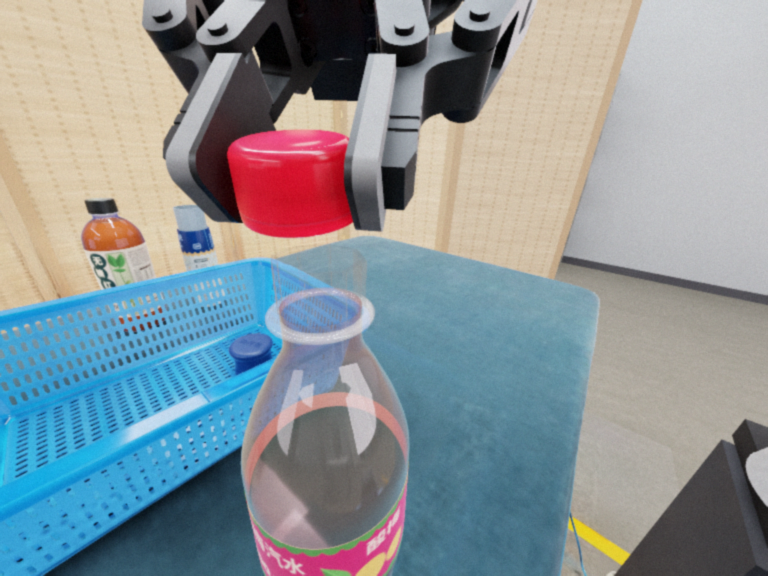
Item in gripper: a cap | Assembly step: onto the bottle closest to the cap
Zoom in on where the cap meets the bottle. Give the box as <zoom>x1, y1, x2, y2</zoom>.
<zoom>230, 90, 440, 300</zoom>
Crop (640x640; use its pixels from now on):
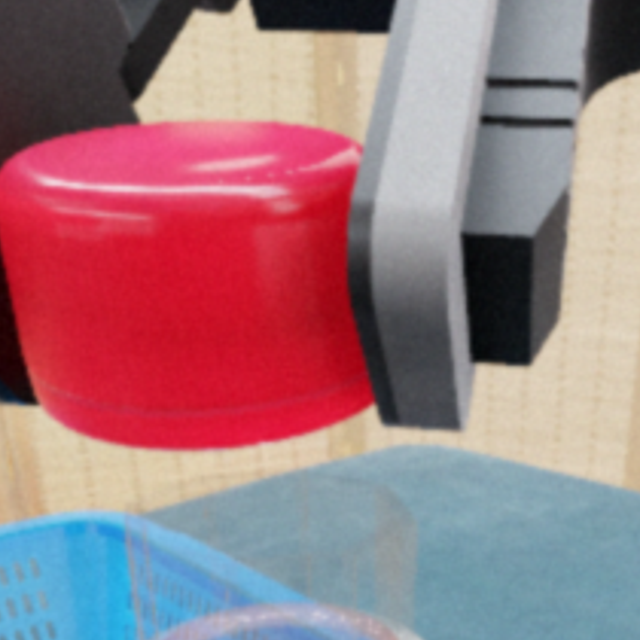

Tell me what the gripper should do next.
Tilt the cap's upper end 4.9° to the right and 12.1° further from the camera, pivoting on its bottom. Move the cap 2.9 mm to the right and 5.5 mm nearer to the camera. Then guide it straight on.

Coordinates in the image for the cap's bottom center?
(228,369)

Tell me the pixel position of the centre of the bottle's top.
(270,511)

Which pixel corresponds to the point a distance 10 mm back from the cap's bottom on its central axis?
(208,253)

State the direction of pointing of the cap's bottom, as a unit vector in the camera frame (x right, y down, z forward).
[-0.01, 0.79, 0.62]

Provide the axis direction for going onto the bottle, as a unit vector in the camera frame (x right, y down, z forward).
[-0.04, 0.90, 0.42]

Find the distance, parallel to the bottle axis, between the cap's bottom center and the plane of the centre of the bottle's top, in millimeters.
11.6 mm

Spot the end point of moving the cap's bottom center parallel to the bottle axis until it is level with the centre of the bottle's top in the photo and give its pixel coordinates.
(237,493)
